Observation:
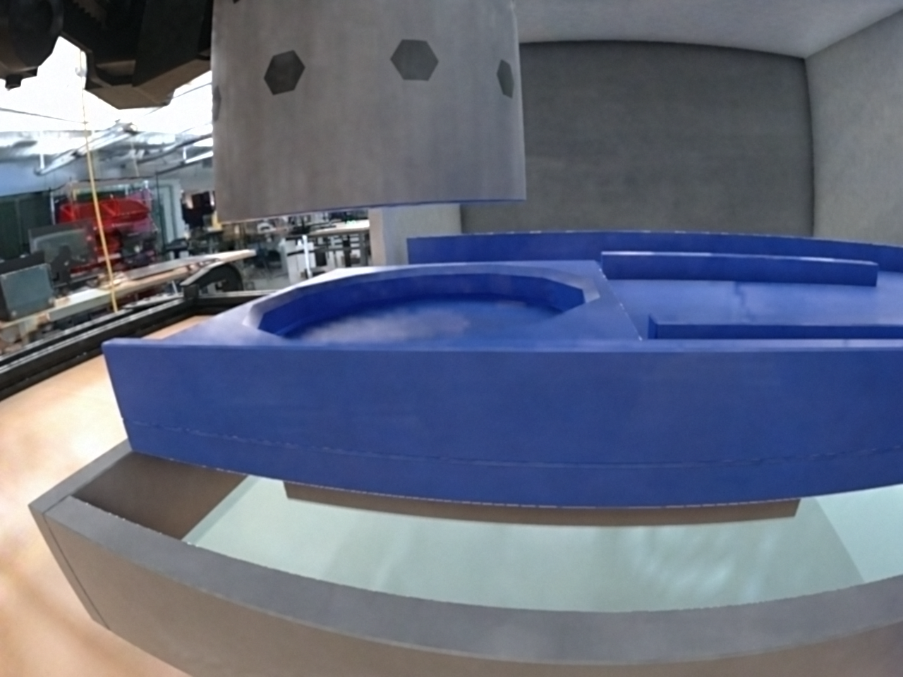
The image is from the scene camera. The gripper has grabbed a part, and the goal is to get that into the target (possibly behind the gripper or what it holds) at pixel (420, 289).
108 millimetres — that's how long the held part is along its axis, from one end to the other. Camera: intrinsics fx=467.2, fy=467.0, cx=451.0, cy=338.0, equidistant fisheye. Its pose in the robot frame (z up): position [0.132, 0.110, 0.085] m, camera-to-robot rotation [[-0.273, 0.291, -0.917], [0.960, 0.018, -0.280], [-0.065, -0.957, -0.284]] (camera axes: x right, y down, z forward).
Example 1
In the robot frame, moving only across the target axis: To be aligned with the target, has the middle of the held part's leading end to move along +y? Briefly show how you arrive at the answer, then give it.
Move right ≈ 8.0 mm, along [-0.39, 0.92, 0.00]
Move to the far side ≈ -2.0 mm, along [-0.92, -0.39, 0.00]
y: 8.0 × 0.92 + -2.0 × -0.39 = 8.1 mm
=> Yes
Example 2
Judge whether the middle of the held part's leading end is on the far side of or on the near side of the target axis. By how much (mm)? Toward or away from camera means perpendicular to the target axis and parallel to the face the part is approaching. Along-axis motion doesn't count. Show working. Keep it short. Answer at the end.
Leading end at (371, 208), target at (420, 289)
Gap along the axis ≈ 16.3 mm
Pushed straight in, it lands at (379, 291)
Its miss has a component of 1.8 px to the far side
Scale that way ≈ 0.91 px/mm
Offset = 1.8 / 0.91 = 2.0 mm
=> Far side, 2.0 mm
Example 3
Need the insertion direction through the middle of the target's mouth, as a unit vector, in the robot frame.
[0.00, 0.00, -1.00]
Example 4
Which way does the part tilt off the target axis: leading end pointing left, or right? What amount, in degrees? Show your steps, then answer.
Leading end at (371, 208)
30 mm back along its center line: (364, 58)
If it were straight, that would be at (361, 58)
The difference has a component of 3.4 px right
At about 5.22 px/mm, that's 3.4 / 5.22 = 0.7 mm
Its rear end leans asin(0.7 / 30) = 1° that way, so its leading end points left
=> Left, 1°
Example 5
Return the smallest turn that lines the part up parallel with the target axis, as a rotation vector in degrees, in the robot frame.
[1, 1, 0]
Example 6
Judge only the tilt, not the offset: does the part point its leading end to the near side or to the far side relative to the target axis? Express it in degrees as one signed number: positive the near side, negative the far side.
0
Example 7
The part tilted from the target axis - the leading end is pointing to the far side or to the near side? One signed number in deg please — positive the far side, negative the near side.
0
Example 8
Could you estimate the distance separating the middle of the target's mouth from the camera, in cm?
9.0 cm
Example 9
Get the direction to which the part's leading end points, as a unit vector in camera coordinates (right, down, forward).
[0.04, 0.96, 0.28]
